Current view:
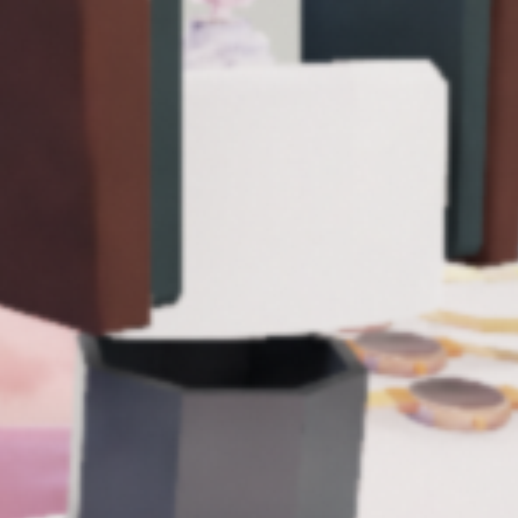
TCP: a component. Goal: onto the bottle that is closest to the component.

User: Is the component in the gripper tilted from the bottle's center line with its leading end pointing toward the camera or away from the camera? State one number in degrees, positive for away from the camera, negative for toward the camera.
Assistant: -8
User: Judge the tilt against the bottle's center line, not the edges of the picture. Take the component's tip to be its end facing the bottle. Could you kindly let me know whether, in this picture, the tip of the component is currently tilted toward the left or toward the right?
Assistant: The tip is tilted toward the right.
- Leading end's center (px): (264, 313)
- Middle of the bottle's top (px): (220, 352)
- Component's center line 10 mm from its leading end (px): (256, 185)
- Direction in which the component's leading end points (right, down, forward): [0.06, 0.99, 0.11]
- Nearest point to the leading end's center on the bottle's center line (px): (223, 309)
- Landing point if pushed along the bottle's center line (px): (261, 356)
